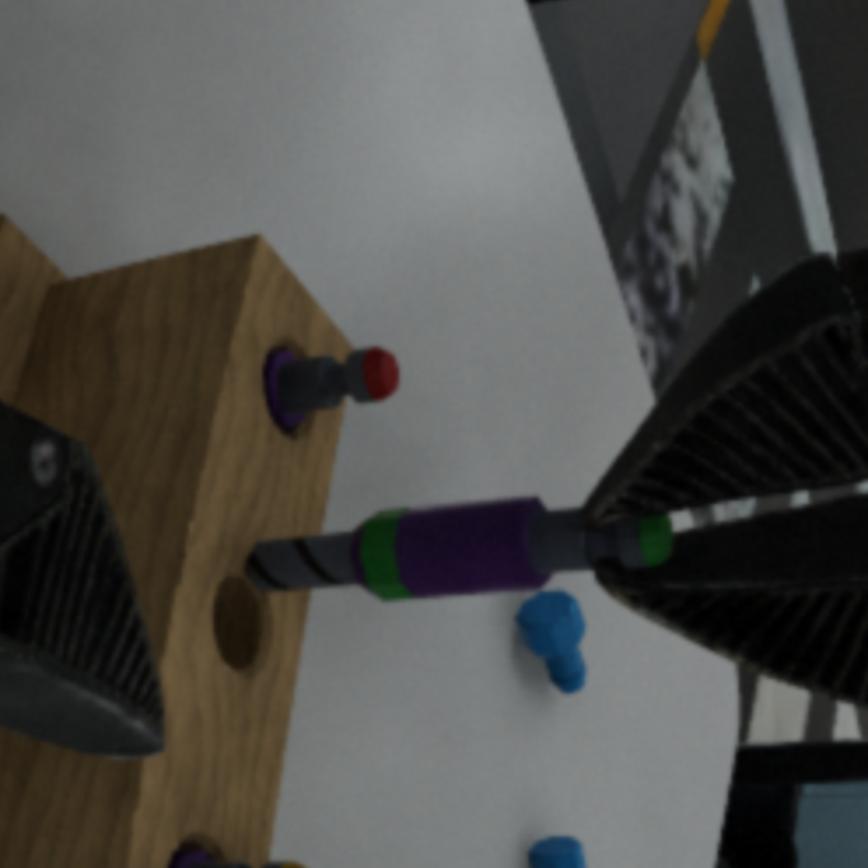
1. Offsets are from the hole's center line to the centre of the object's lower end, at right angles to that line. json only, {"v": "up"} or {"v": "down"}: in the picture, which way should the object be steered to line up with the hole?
{"v": "down"}
